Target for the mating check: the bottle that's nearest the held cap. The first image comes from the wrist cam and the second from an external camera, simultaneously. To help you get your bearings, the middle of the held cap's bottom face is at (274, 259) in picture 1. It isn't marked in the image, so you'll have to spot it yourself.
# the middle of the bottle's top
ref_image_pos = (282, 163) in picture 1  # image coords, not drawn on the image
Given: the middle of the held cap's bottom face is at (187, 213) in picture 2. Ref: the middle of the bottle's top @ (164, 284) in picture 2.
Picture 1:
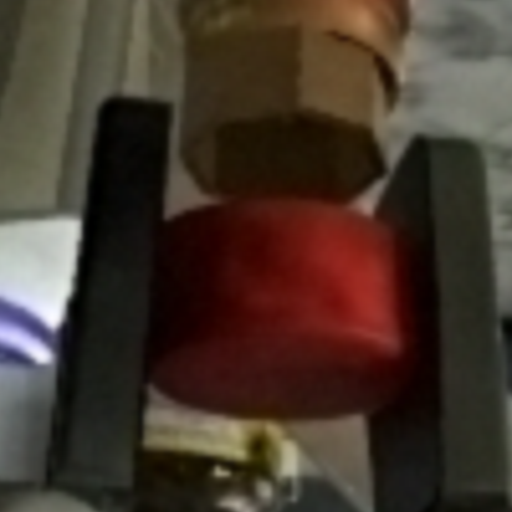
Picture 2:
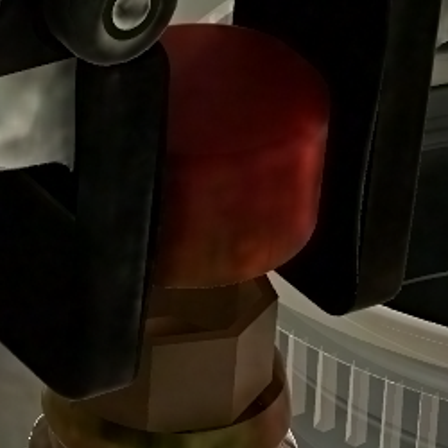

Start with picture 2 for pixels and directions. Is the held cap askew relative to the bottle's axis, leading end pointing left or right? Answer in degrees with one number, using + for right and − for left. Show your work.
Leading end at (187, 213)
10 mm back along its center line: (193, 121)
If it were straight, that would be at (194, 121)
The difference has a component of 1.3 px left
At about 10.95 px/mm, that's 1.3 / 10.95 = 0.1 mm
Its tail end leans asin(0.1 / 10) = 1° that way, so its leading end points right
Answer: 1
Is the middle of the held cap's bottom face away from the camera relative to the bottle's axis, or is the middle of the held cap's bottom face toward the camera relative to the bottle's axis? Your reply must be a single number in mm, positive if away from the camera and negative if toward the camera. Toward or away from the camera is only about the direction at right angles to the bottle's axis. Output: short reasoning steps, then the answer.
Picture 2: leading end at (187, 213), bottle at (164, 284)
Picture 1: leading end at (274, 259), bottle at (282, 163)
Let g be the gap along the axis, d the offset away from picture 2's camera, and s the offset to the right in picture 2
s ≈ 1.6 mm
In picture 2 it looks 6.7 mm out along the axis: 0.84 g + 0.54 d = 6.7
In picture 1 it looks 9.4 mm out along the axis: 0.85 g - 0.36 d + 0.4 s = 9.4
Solving: g = 9.4 mm, d = -2.2 mm
Answer: -2.2
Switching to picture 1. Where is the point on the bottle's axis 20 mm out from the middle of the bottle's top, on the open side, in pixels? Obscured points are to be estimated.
(276, 347)
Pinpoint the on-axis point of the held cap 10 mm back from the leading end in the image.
(269, 352)
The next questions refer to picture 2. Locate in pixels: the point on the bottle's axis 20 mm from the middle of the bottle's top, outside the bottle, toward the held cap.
(177, 102)
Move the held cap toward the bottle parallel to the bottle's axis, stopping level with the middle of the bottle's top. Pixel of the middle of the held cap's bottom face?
(181, 298)
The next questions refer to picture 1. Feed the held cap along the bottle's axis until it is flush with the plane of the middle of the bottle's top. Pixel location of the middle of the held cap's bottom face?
(277, 177)
